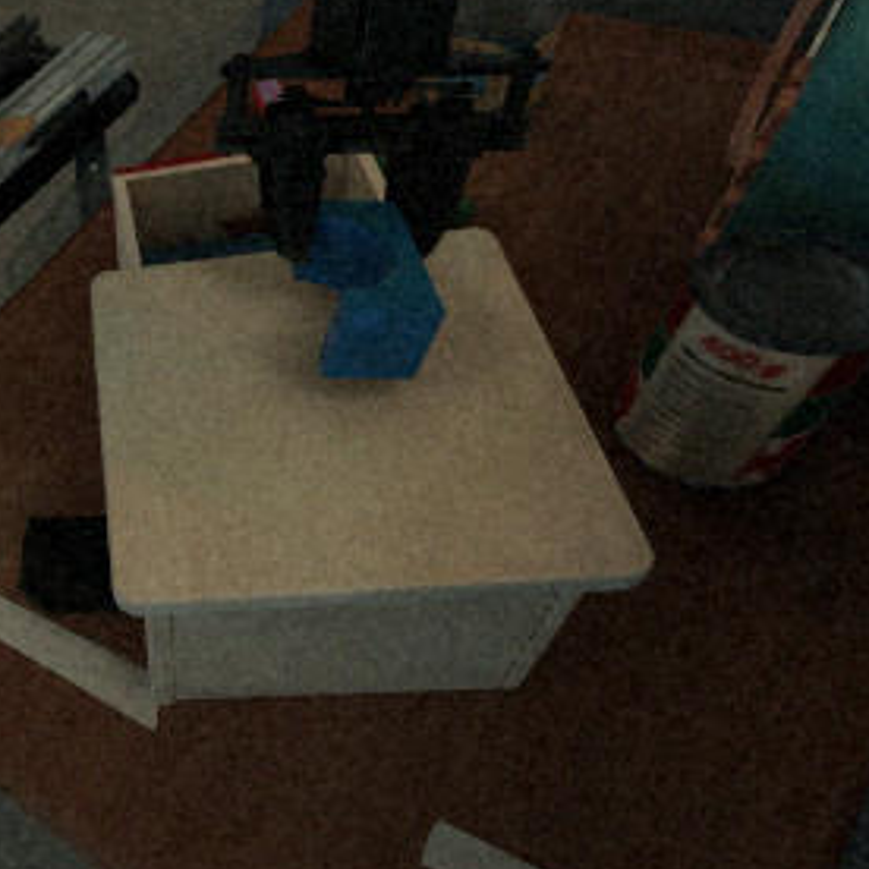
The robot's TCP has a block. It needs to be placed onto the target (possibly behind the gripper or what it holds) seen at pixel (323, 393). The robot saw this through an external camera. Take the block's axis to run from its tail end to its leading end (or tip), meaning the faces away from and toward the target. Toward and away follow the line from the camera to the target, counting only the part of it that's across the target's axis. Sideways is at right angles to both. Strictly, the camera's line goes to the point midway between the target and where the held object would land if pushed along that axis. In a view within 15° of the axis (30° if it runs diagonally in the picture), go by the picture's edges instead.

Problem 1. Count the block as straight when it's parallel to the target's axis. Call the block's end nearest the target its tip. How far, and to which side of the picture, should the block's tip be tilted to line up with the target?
8° to the right

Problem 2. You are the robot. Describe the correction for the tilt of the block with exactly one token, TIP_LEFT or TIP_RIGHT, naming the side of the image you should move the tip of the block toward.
TIP_RIGHT

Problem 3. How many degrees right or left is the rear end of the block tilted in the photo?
8° right.

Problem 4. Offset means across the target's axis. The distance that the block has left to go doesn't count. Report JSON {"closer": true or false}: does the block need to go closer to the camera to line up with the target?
{"closer": true}

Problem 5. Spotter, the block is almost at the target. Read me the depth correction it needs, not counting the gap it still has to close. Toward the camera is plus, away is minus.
+24.9 mm

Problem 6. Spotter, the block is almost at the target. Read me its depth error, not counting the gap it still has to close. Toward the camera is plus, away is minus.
-24.9 mm

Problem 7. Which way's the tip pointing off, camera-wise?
Toward the camera.

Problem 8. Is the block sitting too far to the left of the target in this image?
No
